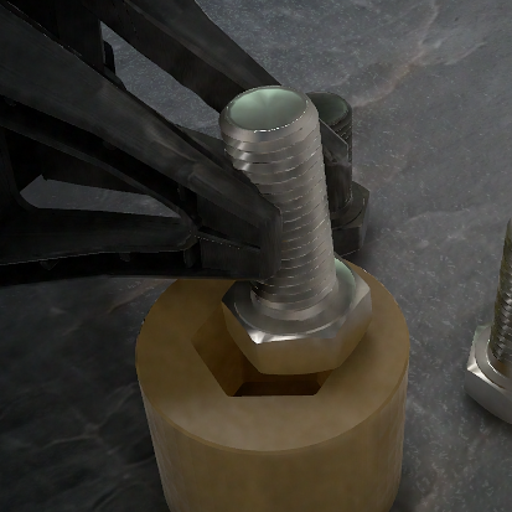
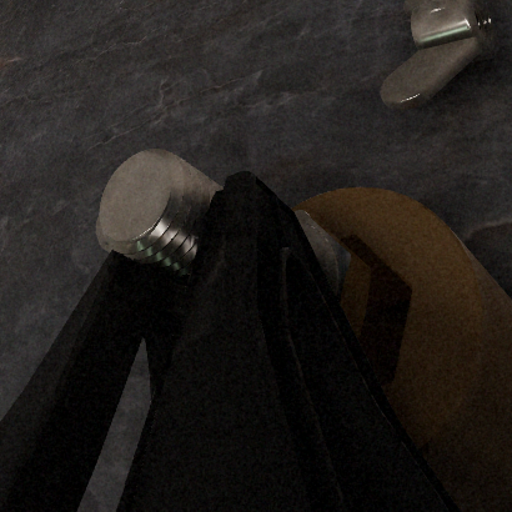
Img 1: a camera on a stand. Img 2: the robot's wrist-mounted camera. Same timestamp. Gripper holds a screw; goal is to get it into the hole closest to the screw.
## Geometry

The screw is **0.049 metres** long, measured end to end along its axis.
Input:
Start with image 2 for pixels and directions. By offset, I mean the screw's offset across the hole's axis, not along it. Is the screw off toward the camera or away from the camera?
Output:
away from the camera
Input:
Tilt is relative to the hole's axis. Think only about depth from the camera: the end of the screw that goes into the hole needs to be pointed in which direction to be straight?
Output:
Toward the camera
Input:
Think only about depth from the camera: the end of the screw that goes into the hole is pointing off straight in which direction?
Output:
Away from the camera
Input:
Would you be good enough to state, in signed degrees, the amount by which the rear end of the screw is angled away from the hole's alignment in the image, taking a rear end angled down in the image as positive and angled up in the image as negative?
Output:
+4°
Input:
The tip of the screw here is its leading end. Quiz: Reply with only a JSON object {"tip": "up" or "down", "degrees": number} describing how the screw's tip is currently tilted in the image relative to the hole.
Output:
{"tip": "up", "degrees": 4}
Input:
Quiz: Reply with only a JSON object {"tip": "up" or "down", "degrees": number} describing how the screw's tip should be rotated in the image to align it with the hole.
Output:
{"tip": "down", "degrees": 4}
